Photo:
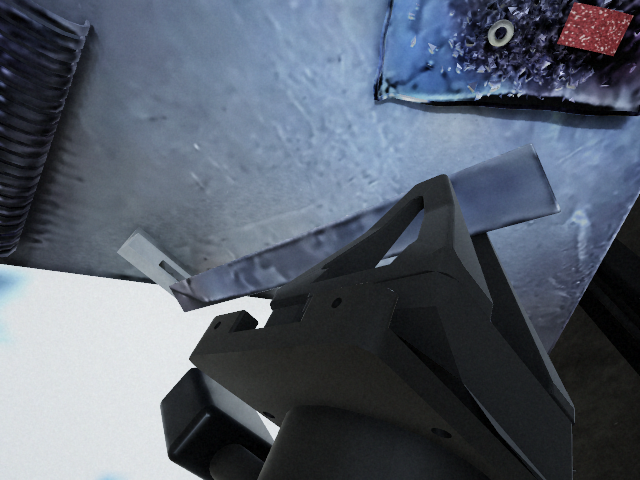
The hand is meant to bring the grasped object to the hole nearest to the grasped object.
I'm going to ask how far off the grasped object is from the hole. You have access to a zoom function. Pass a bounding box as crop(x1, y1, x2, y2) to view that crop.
crop(110, 230, 250, 370)
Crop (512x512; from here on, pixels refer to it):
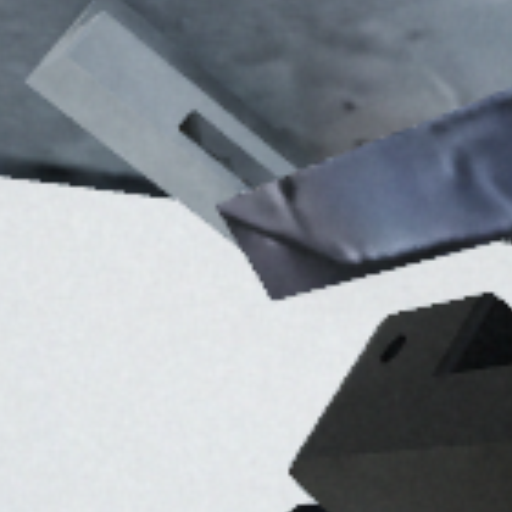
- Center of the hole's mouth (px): (236, 160)
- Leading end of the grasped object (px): (245, 252)
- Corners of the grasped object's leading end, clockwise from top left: (214, 207), (220, 203), (276, 297), (270, 301)
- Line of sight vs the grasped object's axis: 25°
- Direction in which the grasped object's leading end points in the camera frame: [-0.68, 0.24, 0.69]
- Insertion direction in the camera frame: [-0.67, 0.25, 0.70]
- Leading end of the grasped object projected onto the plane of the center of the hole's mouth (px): (242, 253)
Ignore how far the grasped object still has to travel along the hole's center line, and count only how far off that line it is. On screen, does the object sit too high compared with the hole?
No
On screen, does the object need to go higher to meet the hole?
Yes
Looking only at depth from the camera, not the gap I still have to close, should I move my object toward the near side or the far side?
Toward the far side.
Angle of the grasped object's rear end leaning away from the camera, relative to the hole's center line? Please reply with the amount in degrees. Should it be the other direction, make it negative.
+1
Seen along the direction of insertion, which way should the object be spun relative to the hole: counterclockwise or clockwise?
It should be spun counterclockwise.
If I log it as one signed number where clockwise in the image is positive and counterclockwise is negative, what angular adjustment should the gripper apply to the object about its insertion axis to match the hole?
-21°
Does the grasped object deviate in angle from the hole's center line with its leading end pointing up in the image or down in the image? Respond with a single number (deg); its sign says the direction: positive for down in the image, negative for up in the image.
0
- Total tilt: 1°
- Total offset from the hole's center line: 22.6 mm
